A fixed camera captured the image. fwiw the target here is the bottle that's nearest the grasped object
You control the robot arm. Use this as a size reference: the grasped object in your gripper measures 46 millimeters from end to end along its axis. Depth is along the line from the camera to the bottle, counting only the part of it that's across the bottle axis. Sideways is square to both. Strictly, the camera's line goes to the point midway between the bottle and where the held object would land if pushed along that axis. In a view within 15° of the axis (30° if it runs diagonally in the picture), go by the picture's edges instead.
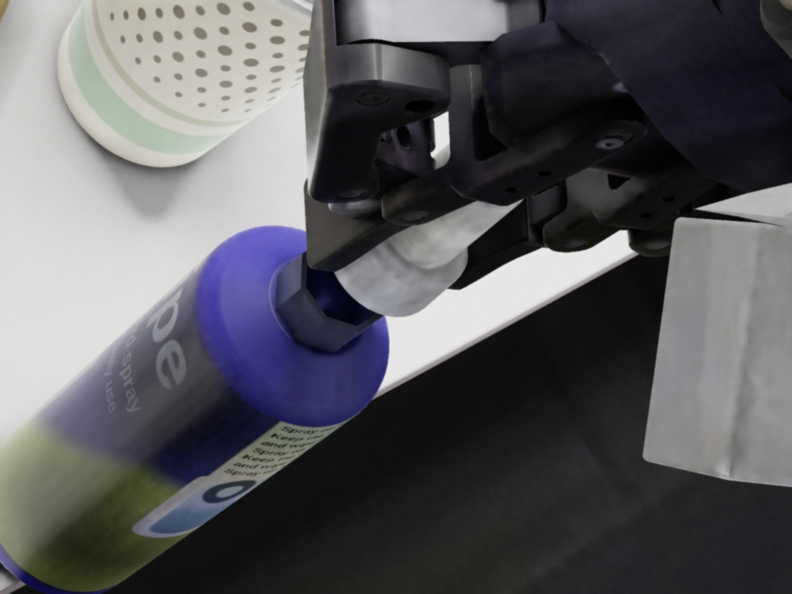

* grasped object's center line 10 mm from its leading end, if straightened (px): (405, 239)
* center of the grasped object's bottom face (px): (382, 258)
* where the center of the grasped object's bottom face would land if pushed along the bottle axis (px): (360, 276)
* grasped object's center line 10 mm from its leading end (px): (405, 239)
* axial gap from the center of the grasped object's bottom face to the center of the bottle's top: 9.5 mm
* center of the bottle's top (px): (343, 284)
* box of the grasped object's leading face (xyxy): [325, 200, 437, 318]
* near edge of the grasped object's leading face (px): (343, 290)
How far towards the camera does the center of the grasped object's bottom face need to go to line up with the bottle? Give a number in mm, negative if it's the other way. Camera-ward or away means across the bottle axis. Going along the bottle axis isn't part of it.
5.5
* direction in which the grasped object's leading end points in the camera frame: [-0.51, 0.41, 0.76]
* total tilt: 0.7°
